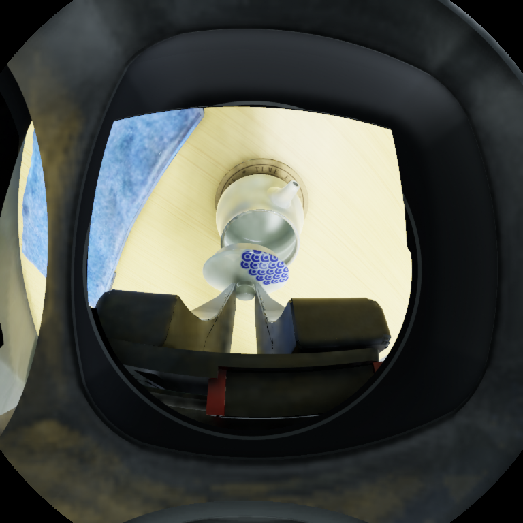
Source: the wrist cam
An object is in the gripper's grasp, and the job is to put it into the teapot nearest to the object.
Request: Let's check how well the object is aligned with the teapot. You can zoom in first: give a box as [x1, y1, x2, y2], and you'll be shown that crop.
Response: [180, 160, 350, 330]
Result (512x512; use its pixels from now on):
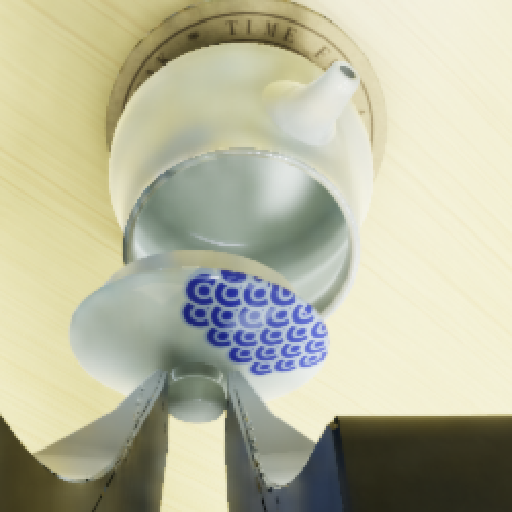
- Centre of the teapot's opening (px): [241, 259]
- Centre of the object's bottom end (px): [199, 312]
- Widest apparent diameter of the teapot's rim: 223 px
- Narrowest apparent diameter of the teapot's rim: 188 px
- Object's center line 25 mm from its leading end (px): [195, 401]
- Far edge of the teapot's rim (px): [237, 346]
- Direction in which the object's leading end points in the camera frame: [0.00, -0.82, 0.58]
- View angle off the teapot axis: 33°
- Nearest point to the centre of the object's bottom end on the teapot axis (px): [242, 285]
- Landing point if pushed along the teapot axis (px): [201, 285]
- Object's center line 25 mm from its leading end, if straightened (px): [195, 380]
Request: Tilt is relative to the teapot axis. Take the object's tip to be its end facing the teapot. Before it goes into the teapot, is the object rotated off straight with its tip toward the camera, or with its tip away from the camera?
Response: It's rotated with its tip toward the camera.
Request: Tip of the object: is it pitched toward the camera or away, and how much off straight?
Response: Toward, 18°
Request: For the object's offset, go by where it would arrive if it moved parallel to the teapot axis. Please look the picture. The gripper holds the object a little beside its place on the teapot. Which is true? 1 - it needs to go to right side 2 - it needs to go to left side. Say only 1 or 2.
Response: 1
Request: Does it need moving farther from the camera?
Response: No.
